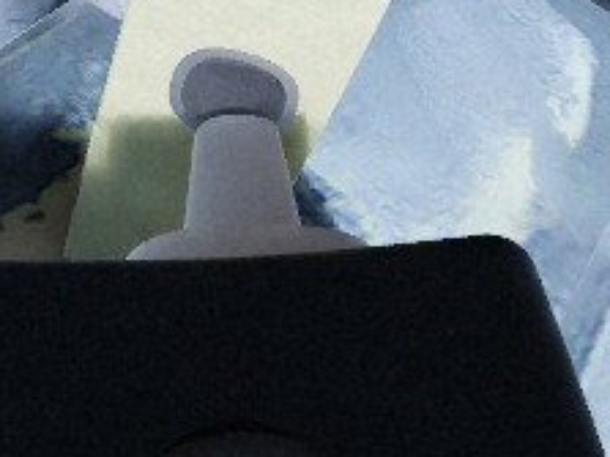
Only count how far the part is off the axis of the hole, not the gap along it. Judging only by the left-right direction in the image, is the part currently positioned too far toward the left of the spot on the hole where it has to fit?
No
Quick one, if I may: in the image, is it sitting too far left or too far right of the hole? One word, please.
right
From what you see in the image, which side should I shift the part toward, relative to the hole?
The left
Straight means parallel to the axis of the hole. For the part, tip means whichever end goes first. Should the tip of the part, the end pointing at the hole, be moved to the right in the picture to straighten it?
Yes
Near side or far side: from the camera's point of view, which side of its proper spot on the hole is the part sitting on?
Far side
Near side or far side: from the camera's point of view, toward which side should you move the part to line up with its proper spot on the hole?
Near side
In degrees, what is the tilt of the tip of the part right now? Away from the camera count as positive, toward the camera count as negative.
-12°
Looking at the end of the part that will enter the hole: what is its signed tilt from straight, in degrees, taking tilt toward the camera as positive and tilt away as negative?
12°
